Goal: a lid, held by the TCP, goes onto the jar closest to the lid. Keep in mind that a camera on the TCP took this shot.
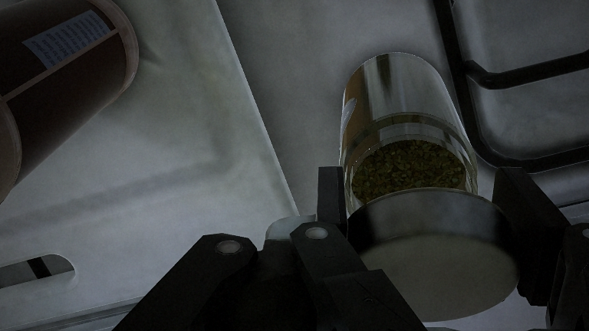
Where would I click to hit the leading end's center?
(423, 239)

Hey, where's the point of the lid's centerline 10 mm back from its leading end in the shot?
(427, 271)

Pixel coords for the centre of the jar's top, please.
(410, 195)

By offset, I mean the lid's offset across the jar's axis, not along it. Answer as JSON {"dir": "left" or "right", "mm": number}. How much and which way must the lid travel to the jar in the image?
{"dir": "left", "mm": 1.7}

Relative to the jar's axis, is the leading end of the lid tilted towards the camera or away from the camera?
Towards

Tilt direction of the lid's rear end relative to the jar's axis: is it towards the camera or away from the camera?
Away

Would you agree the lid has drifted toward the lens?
No

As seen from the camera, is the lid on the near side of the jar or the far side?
far

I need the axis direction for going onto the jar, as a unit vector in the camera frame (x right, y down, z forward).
[0.10, -0.44, 0.89]

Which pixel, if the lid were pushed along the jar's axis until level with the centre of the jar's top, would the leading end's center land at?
(416, 198)

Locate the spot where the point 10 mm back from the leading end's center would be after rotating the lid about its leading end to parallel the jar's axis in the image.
(427, 260)
